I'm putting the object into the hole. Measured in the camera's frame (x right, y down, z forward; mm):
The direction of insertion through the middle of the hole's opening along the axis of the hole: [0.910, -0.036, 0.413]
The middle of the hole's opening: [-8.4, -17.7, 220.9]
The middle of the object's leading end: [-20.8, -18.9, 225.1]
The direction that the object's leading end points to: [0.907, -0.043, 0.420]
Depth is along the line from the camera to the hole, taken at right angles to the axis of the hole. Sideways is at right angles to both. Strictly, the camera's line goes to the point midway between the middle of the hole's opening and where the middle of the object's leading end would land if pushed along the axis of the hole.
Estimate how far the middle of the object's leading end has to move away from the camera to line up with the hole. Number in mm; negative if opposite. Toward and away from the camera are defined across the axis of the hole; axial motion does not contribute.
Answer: -9.0
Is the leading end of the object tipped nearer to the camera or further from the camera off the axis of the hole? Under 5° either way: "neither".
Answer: neither
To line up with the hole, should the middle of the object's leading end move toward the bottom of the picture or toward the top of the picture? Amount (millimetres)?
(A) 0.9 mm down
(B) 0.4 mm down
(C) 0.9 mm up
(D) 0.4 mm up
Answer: A
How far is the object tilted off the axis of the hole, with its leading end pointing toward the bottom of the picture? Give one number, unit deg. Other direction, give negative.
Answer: 0
